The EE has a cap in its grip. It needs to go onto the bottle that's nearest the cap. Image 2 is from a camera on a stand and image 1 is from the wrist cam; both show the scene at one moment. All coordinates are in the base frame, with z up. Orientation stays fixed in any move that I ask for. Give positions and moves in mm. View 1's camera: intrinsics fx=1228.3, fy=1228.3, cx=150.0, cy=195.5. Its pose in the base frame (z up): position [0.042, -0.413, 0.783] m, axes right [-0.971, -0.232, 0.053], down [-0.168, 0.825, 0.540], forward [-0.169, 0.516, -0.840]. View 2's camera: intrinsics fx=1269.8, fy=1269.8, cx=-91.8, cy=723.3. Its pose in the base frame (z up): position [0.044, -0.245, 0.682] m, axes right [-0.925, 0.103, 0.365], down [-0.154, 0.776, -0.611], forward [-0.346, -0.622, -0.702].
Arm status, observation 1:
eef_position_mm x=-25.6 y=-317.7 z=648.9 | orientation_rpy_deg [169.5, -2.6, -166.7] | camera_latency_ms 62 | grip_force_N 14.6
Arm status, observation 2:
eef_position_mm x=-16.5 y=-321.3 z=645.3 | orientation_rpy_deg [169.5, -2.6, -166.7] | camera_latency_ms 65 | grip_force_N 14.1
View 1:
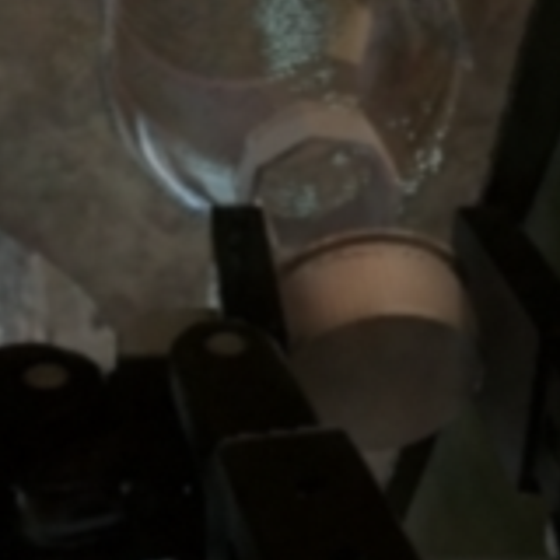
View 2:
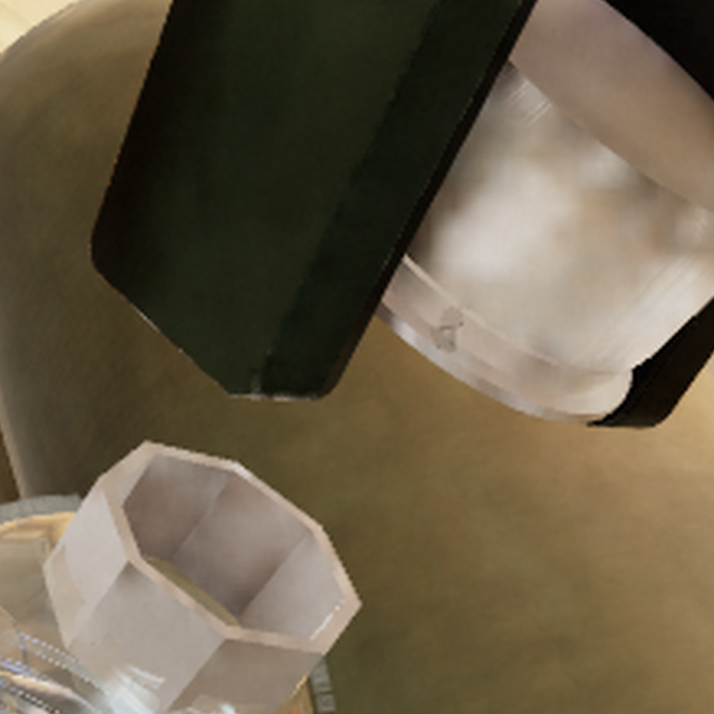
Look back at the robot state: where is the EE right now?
x=-16.5 y=-321.3 z=645.3
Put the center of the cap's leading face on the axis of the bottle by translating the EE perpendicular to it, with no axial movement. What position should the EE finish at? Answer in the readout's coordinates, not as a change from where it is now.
x=-16.1 y=-320.8 z=645.3
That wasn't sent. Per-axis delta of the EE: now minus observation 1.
x=9.1 y=-3.6 z=-3.6
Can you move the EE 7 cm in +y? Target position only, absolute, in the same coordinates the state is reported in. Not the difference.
x=-16.5 y=-251.3 z=645.3
